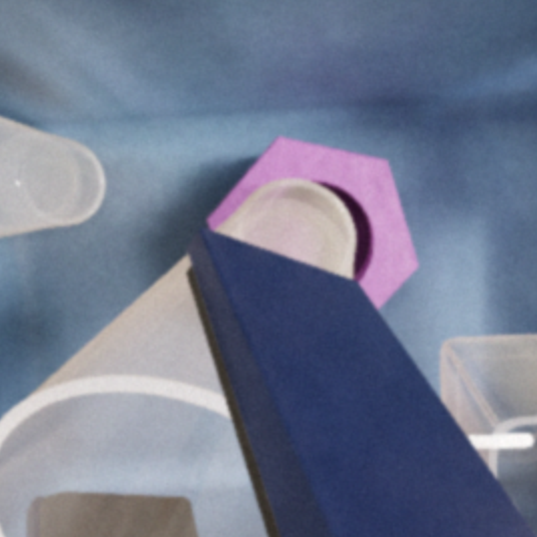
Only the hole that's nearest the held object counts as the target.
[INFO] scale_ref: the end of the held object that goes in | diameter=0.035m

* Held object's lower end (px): x=295, y=237
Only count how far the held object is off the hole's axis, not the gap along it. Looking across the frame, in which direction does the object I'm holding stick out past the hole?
To the left.
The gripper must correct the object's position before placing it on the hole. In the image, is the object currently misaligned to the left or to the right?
To the left
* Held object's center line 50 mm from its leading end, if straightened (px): x=274, y=252
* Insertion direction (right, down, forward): [0.03, -0.16, 0.99]
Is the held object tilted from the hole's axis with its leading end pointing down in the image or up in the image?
Up
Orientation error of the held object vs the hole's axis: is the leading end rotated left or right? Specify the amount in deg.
Right, 5°
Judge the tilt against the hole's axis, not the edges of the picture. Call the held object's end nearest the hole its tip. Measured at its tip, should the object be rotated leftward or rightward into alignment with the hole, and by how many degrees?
Leftward, 5°
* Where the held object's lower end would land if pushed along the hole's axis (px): x=297, y=235
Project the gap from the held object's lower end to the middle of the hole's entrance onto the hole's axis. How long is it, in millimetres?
Can't tell exactly when looking along the axis: about 2 to 20 mm. A side view would help.
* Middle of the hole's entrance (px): x=312, y=243
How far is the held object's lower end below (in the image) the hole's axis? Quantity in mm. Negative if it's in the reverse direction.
-2
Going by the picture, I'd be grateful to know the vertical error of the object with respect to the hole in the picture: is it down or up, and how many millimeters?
Up, 2 mm
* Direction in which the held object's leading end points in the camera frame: [0.11, -0.43, 0.89]
